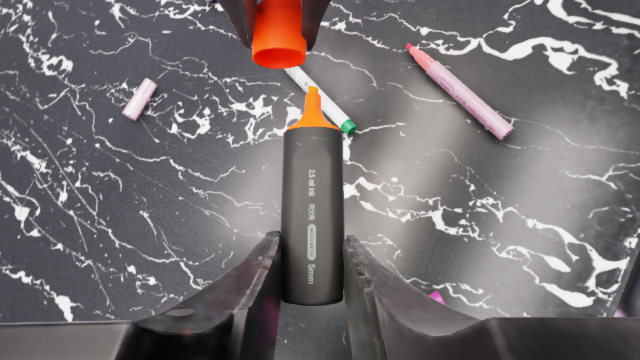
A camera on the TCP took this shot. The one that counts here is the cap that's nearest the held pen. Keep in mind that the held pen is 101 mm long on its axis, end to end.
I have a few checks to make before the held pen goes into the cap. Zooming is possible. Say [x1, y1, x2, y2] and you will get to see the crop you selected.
[210, 0, 400, 190]
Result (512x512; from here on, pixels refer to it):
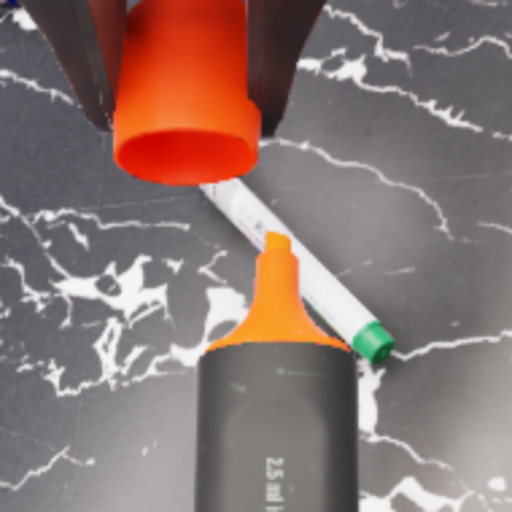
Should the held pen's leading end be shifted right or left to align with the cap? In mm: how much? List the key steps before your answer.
Leading end at (277, 231), cap at (185, 158)
Gap along the axis ≈ 14.1 mm
Pushed straight in, it lands at (278, 165)
Its miss has a component of 92.6 px right
Scale that way ≈ 5.43 px/mm
Offset = 92.6 / 5.43 = 17.1 mm
Final answer: left, 17.1 mm
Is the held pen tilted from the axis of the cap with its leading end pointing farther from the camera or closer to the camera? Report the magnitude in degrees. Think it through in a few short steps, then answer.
Leading end at (277, 231)
50 mm back along its center line: (276, 489)
If it were straight, that would be at (275, 494)
The difference has a component of 4.9 px closer to the camera
At about 1.86 px/mm, that's 4.9 / 1.86 = 2.6 mm
Its tail end leans asin(2.6 / 50) = 3° that way, so its leading end points farther from the camera
Final answer: farther, 3°
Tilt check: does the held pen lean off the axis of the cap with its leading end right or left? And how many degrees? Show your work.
Leading end at (277, 231)
50 mm back along its center line: (276, 489)
If it were straight, that would be at (275, 494)
The difference has a component of 0.3 px right
At about 6.1 px/mm, that's 0.3 / 6.1 = 0.0 mm
Its tail end leans asin(0.0 / 50) = 0° that way
Final answer: 0°
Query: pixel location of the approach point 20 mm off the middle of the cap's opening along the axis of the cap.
(181, 253)
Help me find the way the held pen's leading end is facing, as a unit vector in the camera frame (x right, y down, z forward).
[0.00, -0.93, 0.36]
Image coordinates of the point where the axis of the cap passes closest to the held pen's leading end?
(182, 224)
